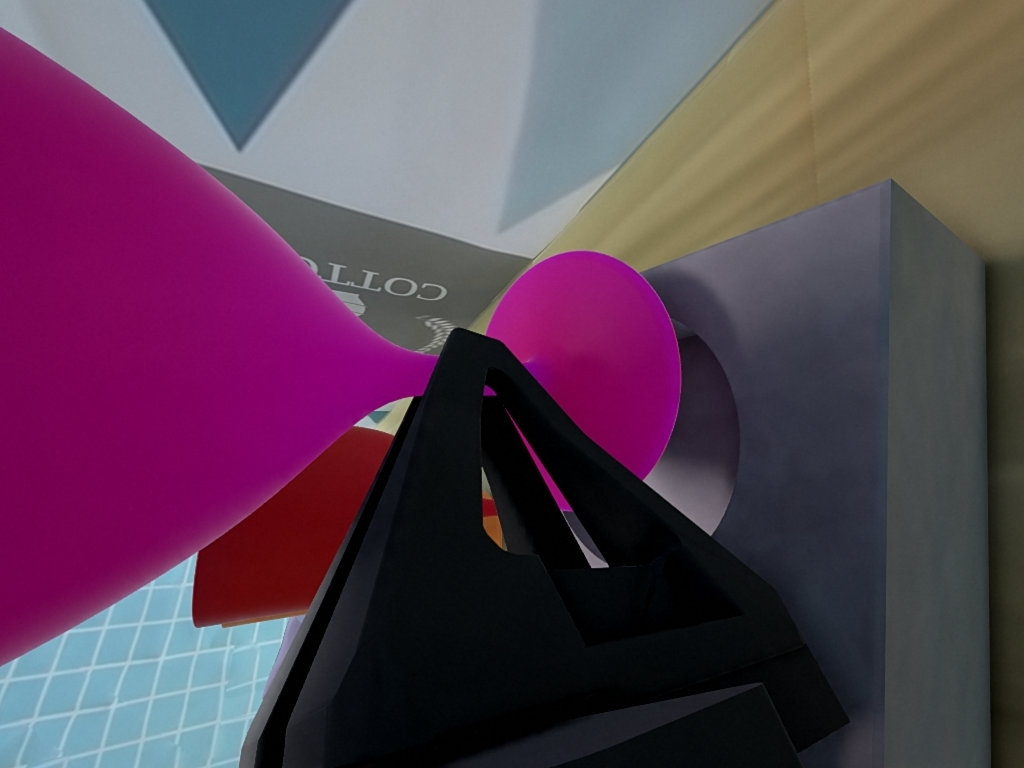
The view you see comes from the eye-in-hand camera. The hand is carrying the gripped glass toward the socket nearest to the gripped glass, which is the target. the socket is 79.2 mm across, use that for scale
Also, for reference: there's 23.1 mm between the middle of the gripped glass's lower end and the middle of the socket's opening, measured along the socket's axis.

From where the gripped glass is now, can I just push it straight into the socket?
No. Swing the gripped glass's back end 6° toward the top of the picture and 14° to the far side, pivoting on its leading end. Shift the gripped glass 14.7 mm toward the bottom of the picture and 3.3 mm to the near side. Then push it straight in.
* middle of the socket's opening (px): (618, 436)
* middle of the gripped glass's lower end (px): (558, 380)
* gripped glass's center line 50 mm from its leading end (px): (405, 374)
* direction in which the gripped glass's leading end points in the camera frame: [0.75, 0.02, 0.67]
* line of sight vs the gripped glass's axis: 41°
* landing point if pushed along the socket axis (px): (616, 390)
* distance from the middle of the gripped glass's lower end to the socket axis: 15.1 mm
